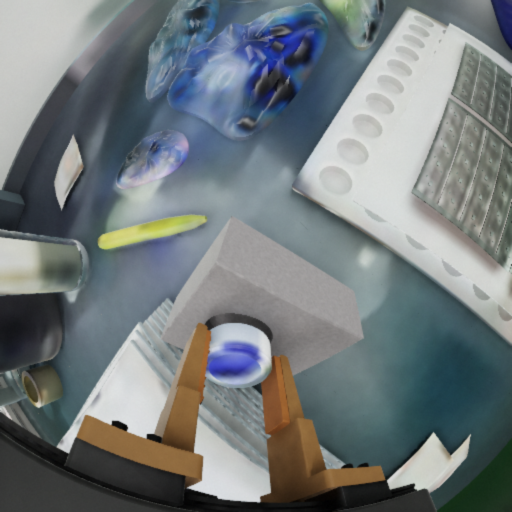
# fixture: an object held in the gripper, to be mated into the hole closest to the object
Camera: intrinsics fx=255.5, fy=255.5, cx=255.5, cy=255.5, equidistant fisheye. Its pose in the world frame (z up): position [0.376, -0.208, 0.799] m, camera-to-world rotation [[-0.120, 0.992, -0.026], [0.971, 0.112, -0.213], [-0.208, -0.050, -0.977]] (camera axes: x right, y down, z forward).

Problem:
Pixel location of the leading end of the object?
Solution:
(236, 347)

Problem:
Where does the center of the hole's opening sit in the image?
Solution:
(238, 334)

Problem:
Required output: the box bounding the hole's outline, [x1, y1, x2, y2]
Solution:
[204, 313, 272, 351]

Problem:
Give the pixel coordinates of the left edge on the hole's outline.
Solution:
(204, 327)

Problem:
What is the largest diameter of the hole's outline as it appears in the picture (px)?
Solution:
69

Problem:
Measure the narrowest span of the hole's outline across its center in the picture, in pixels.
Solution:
37

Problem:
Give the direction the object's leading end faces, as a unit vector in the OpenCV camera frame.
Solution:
[-0.01, -0.47, 0.88]

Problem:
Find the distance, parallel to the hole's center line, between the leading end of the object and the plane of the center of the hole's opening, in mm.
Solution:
7 mm

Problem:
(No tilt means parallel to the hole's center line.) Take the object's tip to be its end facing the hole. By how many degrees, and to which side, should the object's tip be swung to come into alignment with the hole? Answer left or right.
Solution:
5 degrees, right

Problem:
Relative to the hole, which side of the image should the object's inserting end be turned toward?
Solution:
Right

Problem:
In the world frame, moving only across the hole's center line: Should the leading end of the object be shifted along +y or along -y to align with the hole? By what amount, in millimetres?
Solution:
0 mm

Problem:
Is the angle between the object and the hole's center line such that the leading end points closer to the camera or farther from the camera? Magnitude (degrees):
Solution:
12 degrees farther

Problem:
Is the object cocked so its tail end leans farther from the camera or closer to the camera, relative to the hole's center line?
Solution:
closer

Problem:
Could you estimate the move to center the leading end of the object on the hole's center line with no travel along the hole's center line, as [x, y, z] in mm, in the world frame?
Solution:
[-0.3, -0.1, 0.3]

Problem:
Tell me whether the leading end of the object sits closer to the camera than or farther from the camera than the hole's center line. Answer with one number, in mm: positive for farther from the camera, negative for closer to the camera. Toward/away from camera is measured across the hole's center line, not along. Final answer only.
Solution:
0

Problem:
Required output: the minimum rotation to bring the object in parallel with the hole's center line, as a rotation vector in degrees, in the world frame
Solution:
[4, 11, -6]

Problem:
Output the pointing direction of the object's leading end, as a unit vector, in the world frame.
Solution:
[-0.49, -0.25, -0.83]
